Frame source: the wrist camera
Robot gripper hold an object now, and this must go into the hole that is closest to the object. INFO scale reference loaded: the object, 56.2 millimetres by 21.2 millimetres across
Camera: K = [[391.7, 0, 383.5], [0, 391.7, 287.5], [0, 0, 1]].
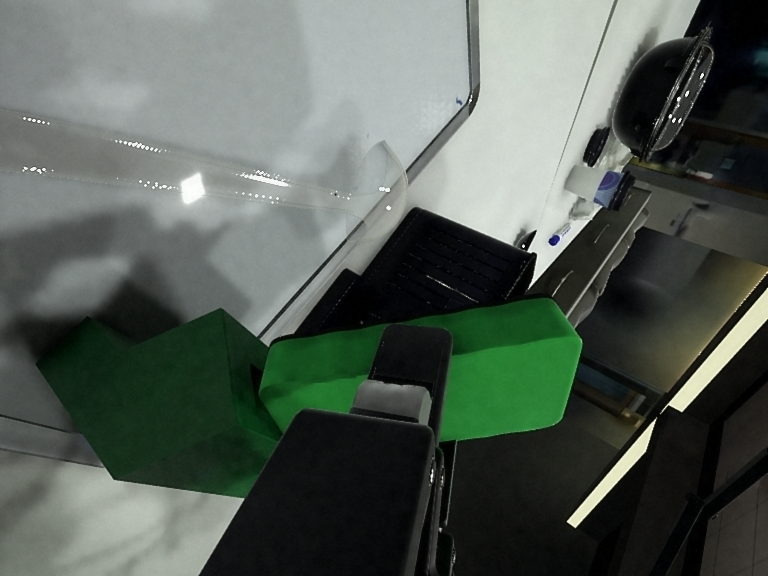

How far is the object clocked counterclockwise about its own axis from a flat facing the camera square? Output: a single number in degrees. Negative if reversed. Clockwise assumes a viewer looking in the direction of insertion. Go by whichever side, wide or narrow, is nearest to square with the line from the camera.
-34
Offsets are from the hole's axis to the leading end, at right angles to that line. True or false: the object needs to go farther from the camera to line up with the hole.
True
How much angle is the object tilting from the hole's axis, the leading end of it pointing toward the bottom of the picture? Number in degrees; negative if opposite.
-14
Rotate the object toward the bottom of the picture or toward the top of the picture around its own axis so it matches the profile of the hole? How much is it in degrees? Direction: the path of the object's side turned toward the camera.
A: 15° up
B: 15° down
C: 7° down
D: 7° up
B
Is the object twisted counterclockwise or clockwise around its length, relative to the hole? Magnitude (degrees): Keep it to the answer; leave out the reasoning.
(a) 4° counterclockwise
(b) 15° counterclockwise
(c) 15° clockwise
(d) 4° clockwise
c
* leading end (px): (283, 406)
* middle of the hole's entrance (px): (287, 409)
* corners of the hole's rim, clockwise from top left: (248, 361), (307, 403), (318, 448), (257, 418)
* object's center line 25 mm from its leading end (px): (349, 396)
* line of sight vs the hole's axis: 71°
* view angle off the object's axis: 71°
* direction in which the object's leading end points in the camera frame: [-0.98, 0.17, 0.04]
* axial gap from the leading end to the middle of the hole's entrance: 5.9 mm
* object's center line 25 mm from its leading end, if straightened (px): (344, 379)
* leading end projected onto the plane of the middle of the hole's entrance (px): (269, 413)
